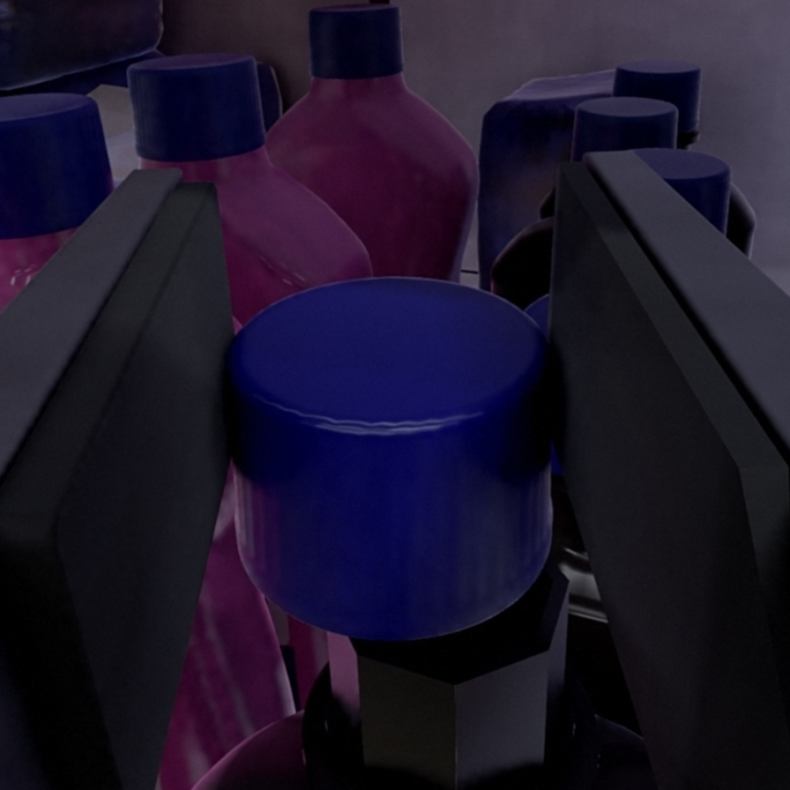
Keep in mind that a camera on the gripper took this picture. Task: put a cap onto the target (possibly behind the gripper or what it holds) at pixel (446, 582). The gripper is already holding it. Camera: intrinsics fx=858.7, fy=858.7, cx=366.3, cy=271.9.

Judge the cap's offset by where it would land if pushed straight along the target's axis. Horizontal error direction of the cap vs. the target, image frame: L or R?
L
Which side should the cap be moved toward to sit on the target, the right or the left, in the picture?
right
